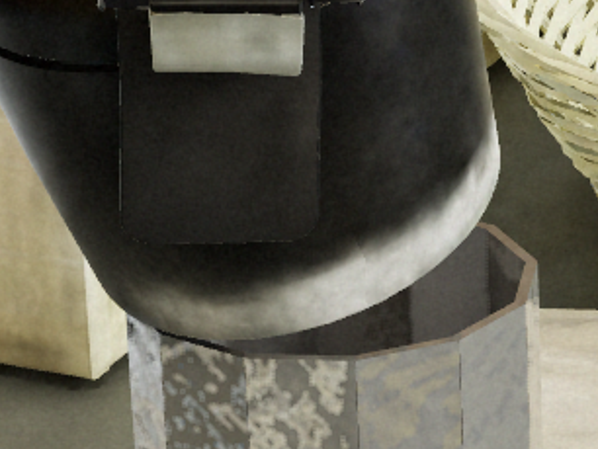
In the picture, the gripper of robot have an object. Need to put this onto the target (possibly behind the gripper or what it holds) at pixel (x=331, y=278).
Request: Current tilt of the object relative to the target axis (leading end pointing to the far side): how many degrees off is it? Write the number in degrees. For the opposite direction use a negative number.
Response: 13.1
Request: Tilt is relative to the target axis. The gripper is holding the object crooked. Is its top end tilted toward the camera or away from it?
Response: toward
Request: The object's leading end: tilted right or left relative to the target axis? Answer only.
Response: Right
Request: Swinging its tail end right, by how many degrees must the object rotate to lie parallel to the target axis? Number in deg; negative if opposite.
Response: 13.5
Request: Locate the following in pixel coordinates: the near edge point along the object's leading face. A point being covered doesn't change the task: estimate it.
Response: (313, 331)
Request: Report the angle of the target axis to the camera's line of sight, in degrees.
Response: 67.0 deg
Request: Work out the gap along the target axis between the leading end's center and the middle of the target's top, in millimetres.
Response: 9.2 mm
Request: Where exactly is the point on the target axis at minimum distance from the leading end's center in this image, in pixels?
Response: (328, 206)
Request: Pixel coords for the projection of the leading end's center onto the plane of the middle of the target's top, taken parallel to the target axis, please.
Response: (300, 279)
